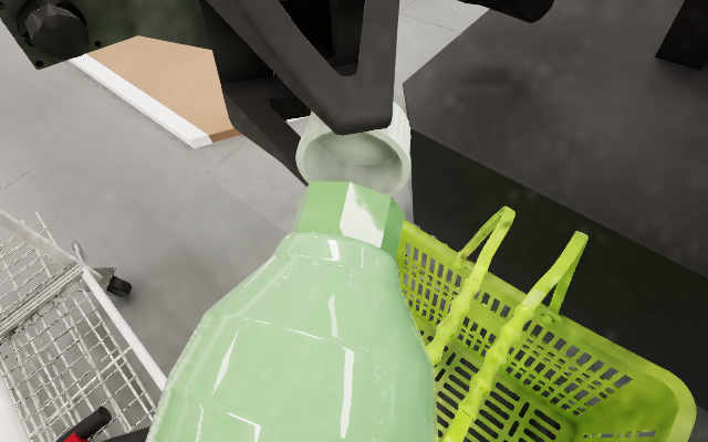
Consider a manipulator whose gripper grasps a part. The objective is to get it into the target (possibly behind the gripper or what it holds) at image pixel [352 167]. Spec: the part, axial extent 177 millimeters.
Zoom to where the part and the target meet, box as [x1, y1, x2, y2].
[130, 2, 570, 442]
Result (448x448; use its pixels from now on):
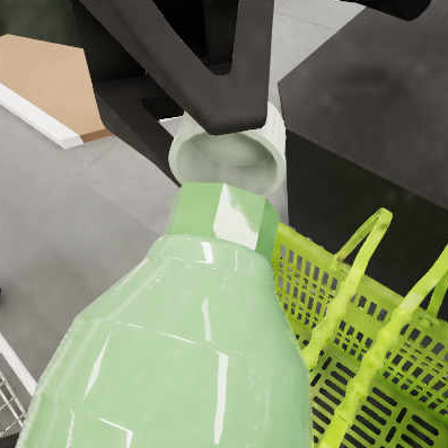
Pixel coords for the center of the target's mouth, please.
x=226, y=168
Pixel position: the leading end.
x=226, y=205
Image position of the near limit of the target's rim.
x=232, y=130
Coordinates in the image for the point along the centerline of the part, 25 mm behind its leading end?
x=202, y=303
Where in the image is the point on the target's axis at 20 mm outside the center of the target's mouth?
x=215, y=228
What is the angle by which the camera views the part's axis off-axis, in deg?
70
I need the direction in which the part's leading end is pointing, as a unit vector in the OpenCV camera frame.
[0.22, -0.93, 0.30]
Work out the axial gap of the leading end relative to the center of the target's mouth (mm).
14.4
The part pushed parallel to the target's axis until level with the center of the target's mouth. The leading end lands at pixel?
x=233, y=162
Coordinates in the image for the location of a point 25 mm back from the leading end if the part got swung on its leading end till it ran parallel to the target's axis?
x=211, y=297
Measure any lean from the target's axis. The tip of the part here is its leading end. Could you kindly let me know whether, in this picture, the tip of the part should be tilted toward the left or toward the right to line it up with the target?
The tip should be tilted toward the left.
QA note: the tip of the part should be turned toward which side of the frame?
Left
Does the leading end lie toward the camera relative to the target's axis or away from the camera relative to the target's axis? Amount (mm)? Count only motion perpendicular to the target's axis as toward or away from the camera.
3.0 mm toward
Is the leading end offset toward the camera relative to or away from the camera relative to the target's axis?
toward
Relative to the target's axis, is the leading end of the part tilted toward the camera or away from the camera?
toward
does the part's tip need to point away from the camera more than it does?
yes
